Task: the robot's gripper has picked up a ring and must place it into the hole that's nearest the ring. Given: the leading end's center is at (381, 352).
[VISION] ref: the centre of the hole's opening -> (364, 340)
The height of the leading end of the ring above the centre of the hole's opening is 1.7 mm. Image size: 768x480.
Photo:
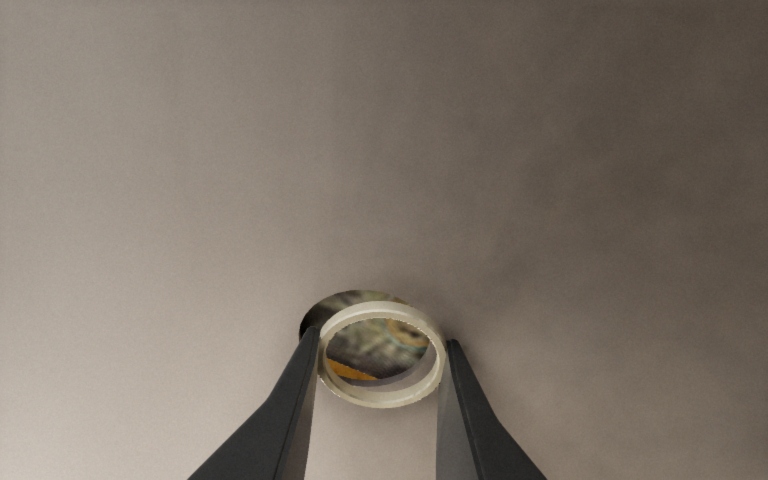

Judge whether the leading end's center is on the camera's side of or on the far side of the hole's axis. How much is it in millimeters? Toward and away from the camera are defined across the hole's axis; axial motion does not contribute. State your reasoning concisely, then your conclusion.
Leading end at (381, 352), hole at (364, 340)
Gap along the axis ≈ 1.7 mm
Pushed straight in, it lands at (381, 346)
Its miss has a component of 4.8 px away from the camera
Scale that way ≈ 3.14 px/mm
Offset = 4.8 / 3.14 = 1.5 mm
So: 1.5 mm to the far side

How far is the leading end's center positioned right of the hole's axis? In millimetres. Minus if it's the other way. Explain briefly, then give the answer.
Leading end at (381, 352), hole at (364, 340)
Gap along the axis ≈ 1.7 mm
Pushed straight in, it lands at (381, 346)
Its miss has a component of 17.5 px right
Scale that way ≈ 4.31 px/mm
Offset = 17.5 / 4.31 = 4.1 mm
So: +4.1

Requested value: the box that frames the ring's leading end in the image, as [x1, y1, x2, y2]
[315, 300, 447, 398]

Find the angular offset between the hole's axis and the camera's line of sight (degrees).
44
